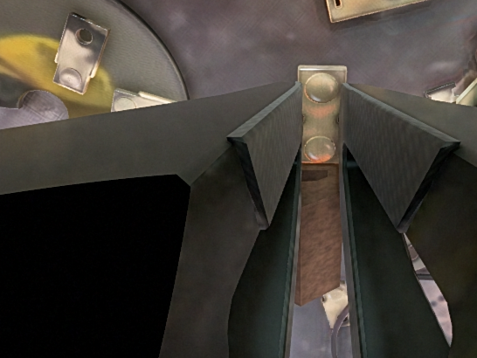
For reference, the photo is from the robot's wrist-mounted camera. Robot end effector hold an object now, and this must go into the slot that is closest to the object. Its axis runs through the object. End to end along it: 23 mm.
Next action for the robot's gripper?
Swing the object's back end 5° farther from the camera, pivoting on its leading end. Shift the object 3.8 mm left and 3.4 mm closer to the camera. Then push it straight in.
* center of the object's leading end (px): (319, 162)
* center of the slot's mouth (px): (302, 175)
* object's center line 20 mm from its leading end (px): (322, 83)
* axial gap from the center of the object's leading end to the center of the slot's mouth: 0.9 mm
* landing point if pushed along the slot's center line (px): (319, 166)
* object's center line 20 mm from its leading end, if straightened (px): (321, 80)
